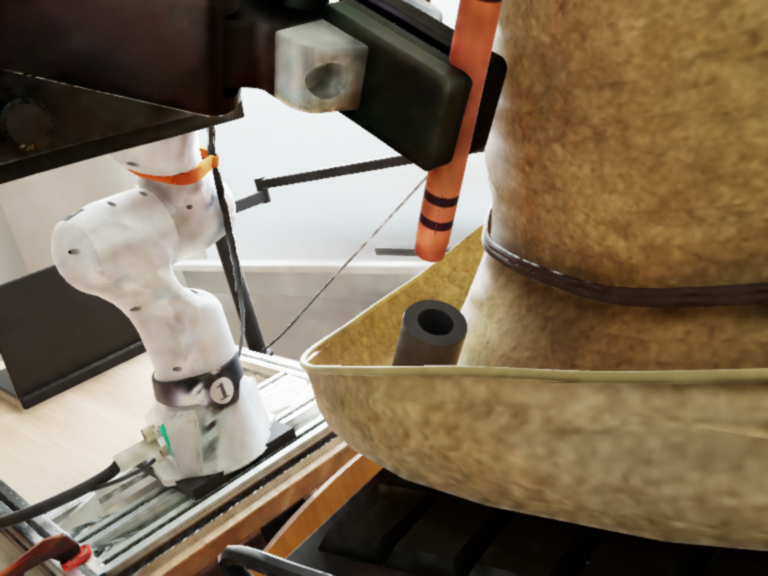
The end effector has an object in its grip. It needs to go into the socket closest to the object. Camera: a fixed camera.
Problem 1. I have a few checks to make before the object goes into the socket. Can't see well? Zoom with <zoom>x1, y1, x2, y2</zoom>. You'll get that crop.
<zoom>310, 110, 560, 360</zoom>
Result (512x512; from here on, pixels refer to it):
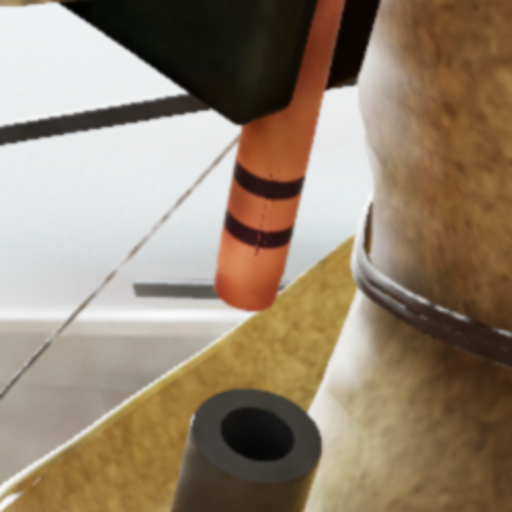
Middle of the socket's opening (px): (257,434)
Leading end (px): (244,293)
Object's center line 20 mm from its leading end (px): (274,146)
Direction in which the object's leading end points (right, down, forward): [-0.12, 0.76, 0.64]
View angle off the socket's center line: 46.8°
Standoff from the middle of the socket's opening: 18 mm
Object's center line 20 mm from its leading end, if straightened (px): (279,150)
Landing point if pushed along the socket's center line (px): (217,404)

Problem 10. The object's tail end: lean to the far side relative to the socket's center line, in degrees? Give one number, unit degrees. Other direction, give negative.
1.3

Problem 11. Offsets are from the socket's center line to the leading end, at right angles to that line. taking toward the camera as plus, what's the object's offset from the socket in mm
-3 mm

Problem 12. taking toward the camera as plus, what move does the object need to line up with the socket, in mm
+3 mm

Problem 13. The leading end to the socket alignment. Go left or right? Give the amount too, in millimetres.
Right, 6 mm

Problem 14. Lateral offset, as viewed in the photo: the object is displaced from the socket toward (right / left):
Left

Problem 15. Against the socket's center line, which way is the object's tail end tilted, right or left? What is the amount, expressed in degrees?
Left, 1.6°
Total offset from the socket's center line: 7 mm
